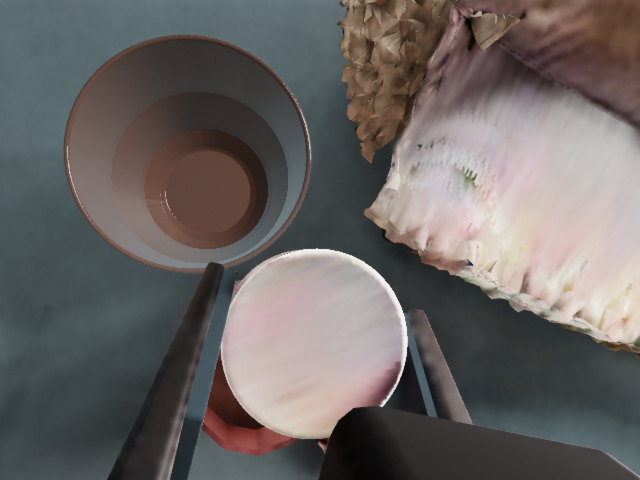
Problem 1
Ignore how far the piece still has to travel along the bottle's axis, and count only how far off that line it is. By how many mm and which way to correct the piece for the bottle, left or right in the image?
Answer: 11.4 mm left

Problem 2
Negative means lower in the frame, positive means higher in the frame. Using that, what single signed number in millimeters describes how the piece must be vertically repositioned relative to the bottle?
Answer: -15.1 mm

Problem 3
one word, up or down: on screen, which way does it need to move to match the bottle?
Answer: down

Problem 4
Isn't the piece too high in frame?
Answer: Yes
